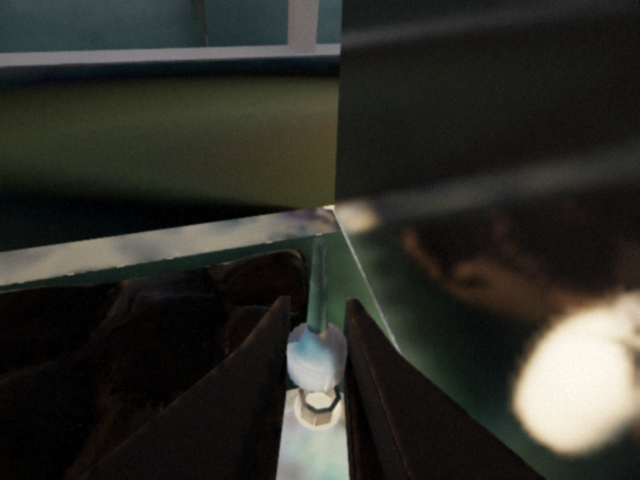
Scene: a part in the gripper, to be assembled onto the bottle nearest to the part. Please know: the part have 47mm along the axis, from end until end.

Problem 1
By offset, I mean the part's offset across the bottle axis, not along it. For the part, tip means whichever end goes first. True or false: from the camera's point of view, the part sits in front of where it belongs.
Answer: False
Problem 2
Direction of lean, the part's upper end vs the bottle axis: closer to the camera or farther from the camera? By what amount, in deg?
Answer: closer, 1°
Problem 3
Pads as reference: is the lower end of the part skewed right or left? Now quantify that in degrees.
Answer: right, 1°
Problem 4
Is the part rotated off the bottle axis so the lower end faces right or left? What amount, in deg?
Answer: right, 3°
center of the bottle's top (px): (319, 393)
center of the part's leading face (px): (316, 365)
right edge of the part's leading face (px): (346, 368)
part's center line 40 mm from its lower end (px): (318, 263)
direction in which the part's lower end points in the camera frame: [-0.02, 0.73, 0.68]
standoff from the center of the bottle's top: 12.3 mm
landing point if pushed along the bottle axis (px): (313, 387)
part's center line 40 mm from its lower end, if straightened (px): (330, 262)
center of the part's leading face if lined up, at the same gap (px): (323, 371)
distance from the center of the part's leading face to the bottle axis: 2.6 mm
